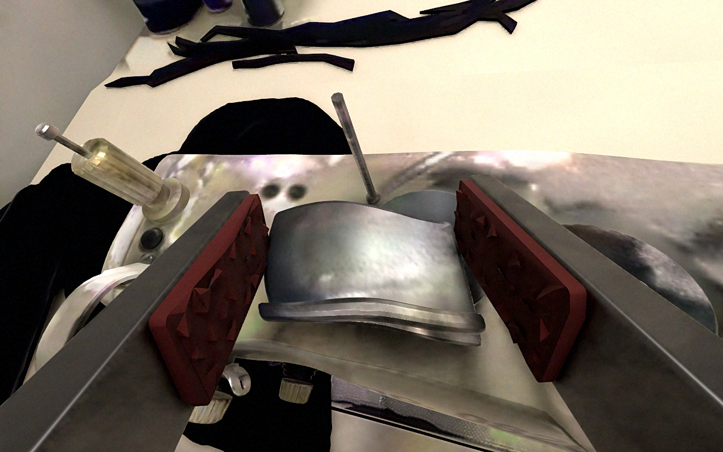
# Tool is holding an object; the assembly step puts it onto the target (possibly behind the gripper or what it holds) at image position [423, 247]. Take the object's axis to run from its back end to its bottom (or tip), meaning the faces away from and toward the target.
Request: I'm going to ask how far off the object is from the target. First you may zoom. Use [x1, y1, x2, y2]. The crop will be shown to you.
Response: [260, 102, 610, 452]
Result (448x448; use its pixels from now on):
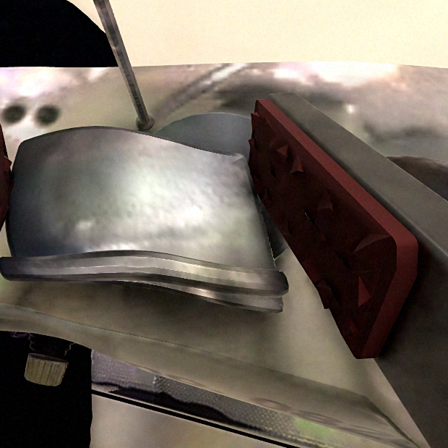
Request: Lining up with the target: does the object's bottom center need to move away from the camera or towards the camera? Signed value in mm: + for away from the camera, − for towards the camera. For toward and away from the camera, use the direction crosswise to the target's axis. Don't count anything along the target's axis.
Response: 3
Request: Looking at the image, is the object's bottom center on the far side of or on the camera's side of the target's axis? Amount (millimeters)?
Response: Camera's side, 3 mm
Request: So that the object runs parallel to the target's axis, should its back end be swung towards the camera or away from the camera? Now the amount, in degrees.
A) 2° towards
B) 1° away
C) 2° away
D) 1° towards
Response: A
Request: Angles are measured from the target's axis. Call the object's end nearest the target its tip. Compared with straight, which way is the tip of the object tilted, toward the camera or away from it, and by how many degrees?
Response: Toward the camera, 2°
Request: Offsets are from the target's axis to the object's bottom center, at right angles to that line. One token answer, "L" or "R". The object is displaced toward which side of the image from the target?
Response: L
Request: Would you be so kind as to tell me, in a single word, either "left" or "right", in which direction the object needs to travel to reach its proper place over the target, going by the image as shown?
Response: right
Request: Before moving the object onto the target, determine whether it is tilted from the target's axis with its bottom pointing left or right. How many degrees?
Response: Left, 12°
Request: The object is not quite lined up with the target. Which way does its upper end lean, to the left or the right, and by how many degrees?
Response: To the right, 12°
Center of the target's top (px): [208, 186]
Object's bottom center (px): [137, 205]
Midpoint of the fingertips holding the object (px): [129, 148]
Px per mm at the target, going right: 4.5
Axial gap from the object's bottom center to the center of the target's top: 14 mm
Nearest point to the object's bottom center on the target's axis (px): [205, 161]
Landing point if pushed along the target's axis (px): [151, 224]
